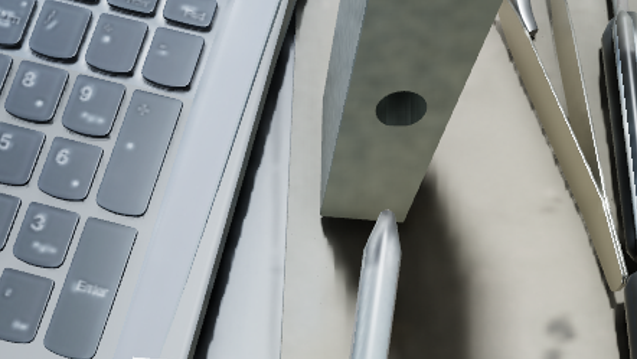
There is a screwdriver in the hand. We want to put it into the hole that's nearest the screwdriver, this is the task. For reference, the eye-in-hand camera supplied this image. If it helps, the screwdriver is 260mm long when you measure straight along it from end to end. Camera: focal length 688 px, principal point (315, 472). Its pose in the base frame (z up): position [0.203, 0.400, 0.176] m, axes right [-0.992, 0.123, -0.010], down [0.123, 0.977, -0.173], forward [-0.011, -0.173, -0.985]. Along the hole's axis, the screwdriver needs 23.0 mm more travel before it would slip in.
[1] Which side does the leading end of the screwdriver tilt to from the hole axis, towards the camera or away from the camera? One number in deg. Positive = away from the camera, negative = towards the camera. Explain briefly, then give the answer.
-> If it were straight, the screwdriver would be seen about 59° from end-on
It's seen about 65° from end-on
Its back end leans 65 - 59 = 6° away from the camera, so its leading end points towards the camera
=> -6

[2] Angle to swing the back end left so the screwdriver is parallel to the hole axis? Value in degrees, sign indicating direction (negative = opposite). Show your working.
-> Leading end at (388, 209)
20 mm back along its center line: (375, 303)
If it were straight, that would be at (388, 300)
The difference has a component of 12.6 px left
At about 4.96 px/mm, that's 12.6 / 4.96 = 2.5 mm
Its back end leans asin(2.5 / 20) = 7° that way, so its leading end points right
=> -7

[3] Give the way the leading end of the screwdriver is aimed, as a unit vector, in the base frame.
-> [-0.26, -0.96, 0.11]

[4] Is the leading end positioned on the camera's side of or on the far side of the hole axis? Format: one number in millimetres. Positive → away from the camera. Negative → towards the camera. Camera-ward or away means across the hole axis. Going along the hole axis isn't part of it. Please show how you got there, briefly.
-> Leading end at (388, 209), hole at (401, 109)
Gap along the axis ≈ 23.0 mm
Pushed straight in, it lands at (388, 109)
Its miss has a component of 1.3 px towards the camera
Scale that way ≈ 3.26 px/mm
Offset = 1.3 / 3.26 = 0.4 mm
=> -0.4

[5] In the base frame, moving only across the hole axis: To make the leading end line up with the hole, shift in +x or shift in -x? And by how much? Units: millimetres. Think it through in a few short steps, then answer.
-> Move right ≈ 2.6 mm, along [-0.98, 0.14, 0.10]
Move away from the camera ≈ 0.4 mm, along [-0.10, 0.01, -0.99]
x: 2.6 × -0.98 + 0.4 × -0.1 = -2.6 mm
=> -x, 2.6 mm

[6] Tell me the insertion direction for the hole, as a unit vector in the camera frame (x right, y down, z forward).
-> [0.02, -0.98, 0.17]

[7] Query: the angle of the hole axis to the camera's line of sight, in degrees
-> 52 degrees

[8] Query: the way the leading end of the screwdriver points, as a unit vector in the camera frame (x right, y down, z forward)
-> [0.14, -0.99, 0.06]

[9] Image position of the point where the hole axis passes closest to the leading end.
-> (401, 209)
